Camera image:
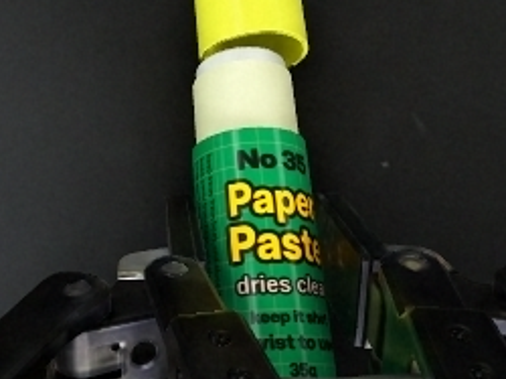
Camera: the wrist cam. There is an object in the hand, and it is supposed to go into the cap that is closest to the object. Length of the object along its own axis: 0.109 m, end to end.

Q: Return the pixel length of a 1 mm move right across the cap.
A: 3.6
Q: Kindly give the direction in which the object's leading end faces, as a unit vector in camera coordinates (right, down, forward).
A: [-0.02, -0.93, 0.37]
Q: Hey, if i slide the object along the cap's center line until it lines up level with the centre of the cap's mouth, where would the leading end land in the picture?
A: x=238, y=56
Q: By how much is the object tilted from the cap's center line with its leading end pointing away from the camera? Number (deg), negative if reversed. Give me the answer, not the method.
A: 4
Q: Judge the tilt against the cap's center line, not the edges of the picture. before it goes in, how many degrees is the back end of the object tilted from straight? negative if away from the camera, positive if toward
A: +4°
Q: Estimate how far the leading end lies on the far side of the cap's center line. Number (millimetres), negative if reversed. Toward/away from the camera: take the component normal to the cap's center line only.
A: -2
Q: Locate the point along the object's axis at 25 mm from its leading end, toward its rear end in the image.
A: x=247, y=151
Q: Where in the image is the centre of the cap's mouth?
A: x=253, y=57
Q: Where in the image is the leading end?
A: x=239, y=68
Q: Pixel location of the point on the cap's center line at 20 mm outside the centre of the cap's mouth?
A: x=261, y=122
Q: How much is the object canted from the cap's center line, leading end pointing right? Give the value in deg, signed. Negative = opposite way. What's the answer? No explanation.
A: 1
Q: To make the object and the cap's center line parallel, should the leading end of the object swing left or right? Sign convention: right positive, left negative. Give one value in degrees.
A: -1
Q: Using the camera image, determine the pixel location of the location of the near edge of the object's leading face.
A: x=236, y=46
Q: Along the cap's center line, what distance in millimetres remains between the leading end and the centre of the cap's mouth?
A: 4 mm
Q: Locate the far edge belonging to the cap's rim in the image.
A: x=255, y=76
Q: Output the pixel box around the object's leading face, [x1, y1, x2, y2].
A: [195, 45, 284, 89]
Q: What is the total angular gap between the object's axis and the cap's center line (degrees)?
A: 4
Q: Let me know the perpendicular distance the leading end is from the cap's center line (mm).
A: 4
